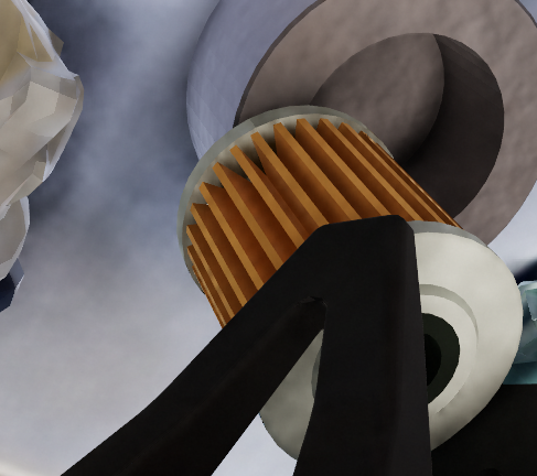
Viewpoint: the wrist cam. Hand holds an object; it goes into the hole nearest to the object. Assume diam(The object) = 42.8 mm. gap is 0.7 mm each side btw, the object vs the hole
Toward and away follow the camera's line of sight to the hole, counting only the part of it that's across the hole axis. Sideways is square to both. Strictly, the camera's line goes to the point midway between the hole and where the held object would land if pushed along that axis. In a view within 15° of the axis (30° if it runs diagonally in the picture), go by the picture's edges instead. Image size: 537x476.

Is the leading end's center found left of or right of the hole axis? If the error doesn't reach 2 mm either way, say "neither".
left

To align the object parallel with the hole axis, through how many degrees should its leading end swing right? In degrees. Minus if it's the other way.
-1

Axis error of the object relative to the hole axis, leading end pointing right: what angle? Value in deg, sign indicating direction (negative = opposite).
1

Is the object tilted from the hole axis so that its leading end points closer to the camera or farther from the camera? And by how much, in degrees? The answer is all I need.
1 deg closer
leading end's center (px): (289, 213)
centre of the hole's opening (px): (403, 145)
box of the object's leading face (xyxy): [176, 106, 394, 310]
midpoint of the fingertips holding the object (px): (447, 313)
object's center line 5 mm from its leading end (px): (298, 225)
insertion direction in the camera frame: [-0.37, -0.47, 0.80]
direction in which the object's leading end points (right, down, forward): [-0.37, -0.48, 0.80]
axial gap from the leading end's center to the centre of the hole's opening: 2.1 mm
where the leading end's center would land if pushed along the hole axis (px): (286, 208)
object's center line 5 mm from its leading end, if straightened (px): (299, 225)
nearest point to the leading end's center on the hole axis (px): (407, 149)
